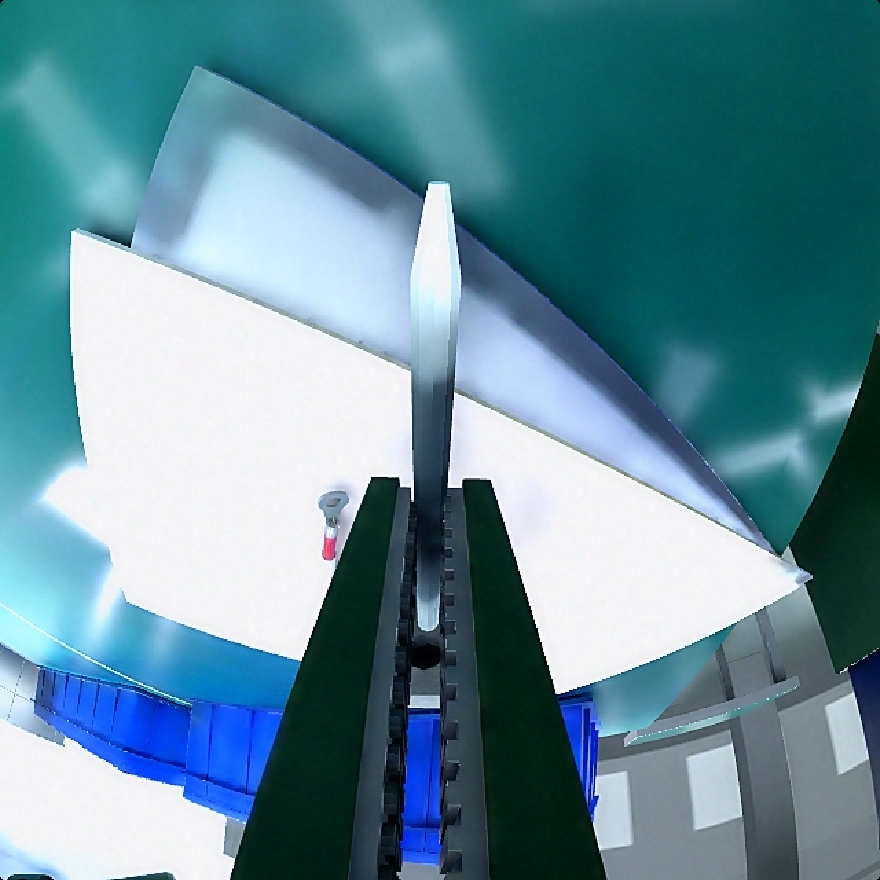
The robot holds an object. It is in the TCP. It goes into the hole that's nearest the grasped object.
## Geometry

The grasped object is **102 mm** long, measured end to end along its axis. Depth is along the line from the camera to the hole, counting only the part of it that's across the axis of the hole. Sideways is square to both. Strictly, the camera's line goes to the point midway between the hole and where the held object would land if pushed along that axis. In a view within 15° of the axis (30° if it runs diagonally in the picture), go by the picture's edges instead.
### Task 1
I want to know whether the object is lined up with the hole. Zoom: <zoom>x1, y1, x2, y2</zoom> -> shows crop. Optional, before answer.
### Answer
<zoom>350, 540, 490, 680</zoom>
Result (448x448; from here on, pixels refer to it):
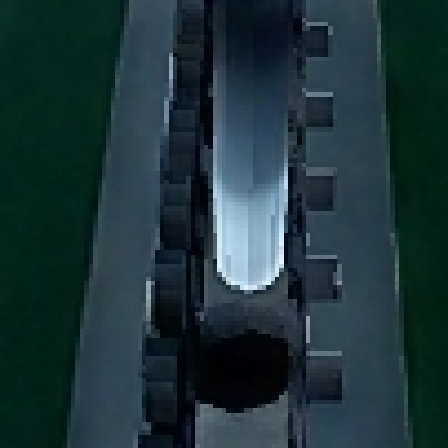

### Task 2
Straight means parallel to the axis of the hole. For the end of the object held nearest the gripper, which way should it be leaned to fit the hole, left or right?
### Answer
left

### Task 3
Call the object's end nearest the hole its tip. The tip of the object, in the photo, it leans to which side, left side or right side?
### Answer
left

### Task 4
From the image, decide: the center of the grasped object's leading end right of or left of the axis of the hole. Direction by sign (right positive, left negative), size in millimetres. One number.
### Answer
3.8

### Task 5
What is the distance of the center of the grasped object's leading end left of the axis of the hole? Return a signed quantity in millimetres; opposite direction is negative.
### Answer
-3.8

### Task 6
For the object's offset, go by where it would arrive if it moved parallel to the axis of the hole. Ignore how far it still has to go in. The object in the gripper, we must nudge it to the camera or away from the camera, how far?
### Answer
To the camera, 2.4 mm.
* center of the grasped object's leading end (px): (249, 265)
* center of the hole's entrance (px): (238, 355)
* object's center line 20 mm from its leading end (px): (251, 164)
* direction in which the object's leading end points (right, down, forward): [-0.03, 0.72, 0.69]
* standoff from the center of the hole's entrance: 14.8 mm
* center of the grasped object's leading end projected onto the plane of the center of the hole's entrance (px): (268, 319)
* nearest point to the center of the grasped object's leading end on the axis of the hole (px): (215, 305)
